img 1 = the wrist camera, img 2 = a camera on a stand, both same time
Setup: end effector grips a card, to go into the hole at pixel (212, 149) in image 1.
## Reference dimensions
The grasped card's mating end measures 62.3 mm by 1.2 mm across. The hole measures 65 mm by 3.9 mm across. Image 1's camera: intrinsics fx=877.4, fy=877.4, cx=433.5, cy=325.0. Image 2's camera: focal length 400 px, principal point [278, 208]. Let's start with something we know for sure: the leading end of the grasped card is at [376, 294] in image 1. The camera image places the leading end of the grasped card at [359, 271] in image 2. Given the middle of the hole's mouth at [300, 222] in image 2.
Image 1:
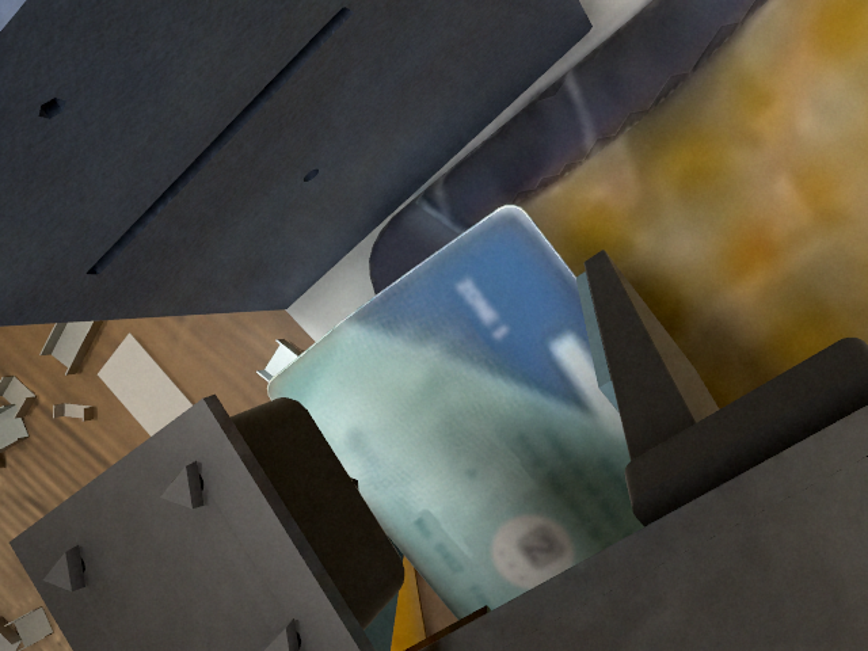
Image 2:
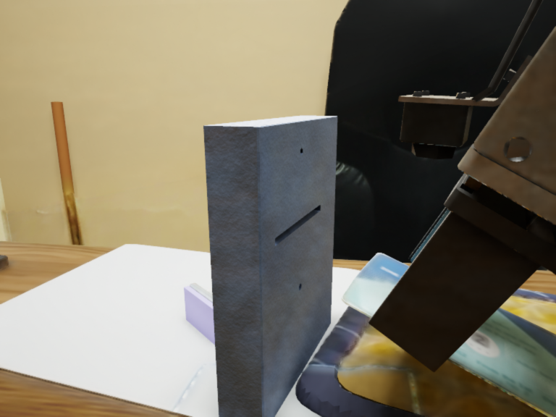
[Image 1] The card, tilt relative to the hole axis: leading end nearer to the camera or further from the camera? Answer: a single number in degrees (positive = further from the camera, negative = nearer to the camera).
-18
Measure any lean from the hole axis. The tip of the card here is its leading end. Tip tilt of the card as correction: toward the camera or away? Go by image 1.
As correction, the tip should be tilted 18° away from the camera.
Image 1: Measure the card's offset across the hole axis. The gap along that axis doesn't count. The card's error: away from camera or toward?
Away from the camera.
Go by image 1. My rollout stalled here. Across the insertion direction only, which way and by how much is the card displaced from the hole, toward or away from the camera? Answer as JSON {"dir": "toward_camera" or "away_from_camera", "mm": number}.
{"dir": "away_from_camera", "mm": 21.0}
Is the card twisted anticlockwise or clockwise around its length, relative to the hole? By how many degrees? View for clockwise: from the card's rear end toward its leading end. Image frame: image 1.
2 deg anticlockwise
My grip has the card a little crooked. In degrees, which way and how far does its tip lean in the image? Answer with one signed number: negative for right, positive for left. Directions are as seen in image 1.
2°
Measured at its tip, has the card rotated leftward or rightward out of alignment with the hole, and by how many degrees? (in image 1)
Leftward, 2°
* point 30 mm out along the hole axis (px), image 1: [316, 287]
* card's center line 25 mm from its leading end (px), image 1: [459, 396]
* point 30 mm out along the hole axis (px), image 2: [358, 229]
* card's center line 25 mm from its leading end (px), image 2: [407, 295]
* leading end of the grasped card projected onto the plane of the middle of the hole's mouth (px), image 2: [300, 262]
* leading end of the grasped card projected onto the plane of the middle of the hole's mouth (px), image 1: [278, 165]
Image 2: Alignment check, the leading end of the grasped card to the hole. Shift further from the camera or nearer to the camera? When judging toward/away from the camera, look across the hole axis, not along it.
nearer
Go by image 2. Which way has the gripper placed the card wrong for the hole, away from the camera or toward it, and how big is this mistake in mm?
Away from the camera, 8.3 mm.
